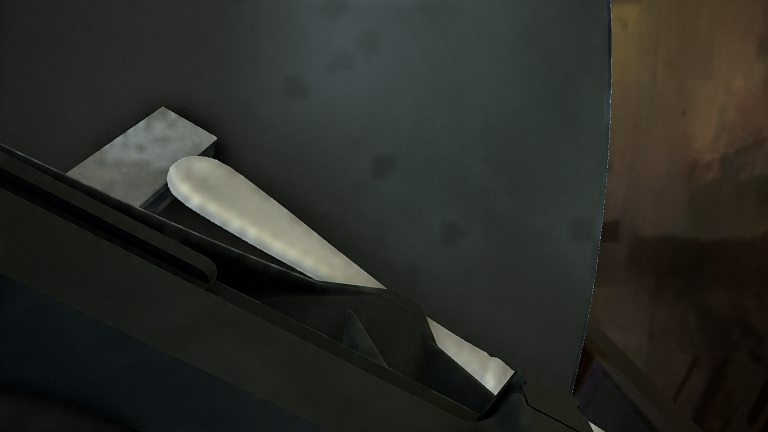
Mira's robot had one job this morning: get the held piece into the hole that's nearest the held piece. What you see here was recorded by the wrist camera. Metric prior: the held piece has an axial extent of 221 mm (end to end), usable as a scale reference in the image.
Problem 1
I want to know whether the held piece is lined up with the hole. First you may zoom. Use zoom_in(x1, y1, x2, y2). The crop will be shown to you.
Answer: zoom_in(80, 40, 430, 390)
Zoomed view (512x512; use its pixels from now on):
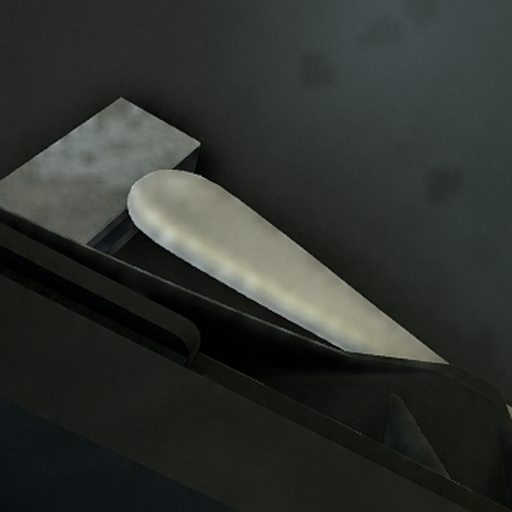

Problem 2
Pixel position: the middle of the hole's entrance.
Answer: (112, 237)

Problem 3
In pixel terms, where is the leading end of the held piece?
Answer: (140, 180)

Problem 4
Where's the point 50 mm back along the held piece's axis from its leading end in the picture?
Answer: (338, 312)

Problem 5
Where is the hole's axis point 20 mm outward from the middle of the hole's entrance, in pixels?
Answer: (194, 283)

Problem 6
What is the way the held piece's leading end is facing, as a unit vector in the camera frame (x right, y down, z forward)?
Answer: [-0.84, -0.55, 0.05]

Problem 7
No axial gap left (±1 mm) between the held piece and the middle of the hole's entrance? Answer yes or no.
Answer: Yes

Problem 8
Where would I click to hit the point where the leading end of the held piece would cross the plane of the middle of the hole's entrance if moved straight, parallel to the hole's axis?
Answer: (137, 178)

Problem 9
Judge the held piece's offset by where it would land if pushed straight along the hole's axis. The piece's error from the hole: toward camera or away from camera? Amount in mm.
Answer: Toward camera, 6.5 mm.

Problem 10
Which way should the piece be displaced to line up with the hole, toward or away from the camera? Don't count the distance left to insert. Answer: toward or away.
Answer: away

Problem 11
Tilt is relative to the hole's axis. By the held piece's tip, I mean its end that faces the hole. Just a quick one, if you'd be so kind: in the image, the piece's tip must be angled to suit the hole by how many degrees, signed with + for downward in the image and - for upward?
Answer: +4.0°

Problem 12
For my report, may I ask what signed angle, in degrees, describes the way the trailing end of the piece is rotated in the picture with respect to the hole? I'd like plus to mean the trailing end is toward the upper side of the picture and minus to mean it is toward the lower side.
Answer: -4.0°
